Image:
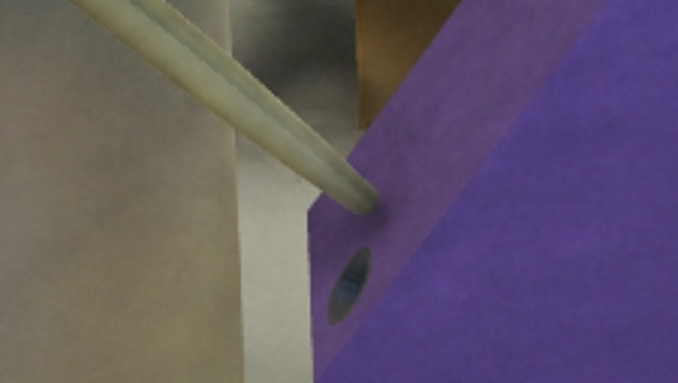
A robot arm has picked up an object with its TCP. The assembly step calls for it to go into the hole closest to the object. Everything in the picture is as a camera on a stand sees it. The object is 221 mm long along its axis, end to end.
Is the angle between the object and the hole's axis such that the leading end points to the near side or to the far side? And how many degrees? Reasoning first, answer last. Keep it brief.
If it were straight, the object would be seen about 71° from end-on
It's seen about 71° from end-on
Its rear end leans 71 - 71 = 0°
Final answer: 0 degrees
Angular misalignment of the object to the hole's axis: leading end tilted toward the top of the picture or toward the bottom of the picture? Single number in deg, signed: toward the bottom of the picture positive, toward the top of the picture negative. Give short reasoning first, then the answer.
Leading end at (372, 207)
10 mm back along its center line: (275, 128)
If it were straight, that would be at (260, 150)
The difference has a component of 26.1 px toward the top of the picture
At about 13.19 px/mm, that's 26.1 / 13.19 = 2.0 mm
Its rear end leans asin(2.0 / 10) = 12° that way, so its leading end points toward the bottom of the picture
Final answer: +12
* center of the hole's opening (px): (349, 286)
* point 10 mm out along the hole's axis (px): (237, 231)
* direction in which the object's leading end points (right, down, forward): [0.69, 0.61, 0.39]
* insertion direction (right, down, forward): [0.80, 0.44, 0.40]
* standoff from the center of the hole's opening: 1.2 mm
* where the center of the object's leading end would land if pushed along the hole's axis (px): (385, 213)
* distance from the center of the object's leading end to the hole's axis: 6.3 mm
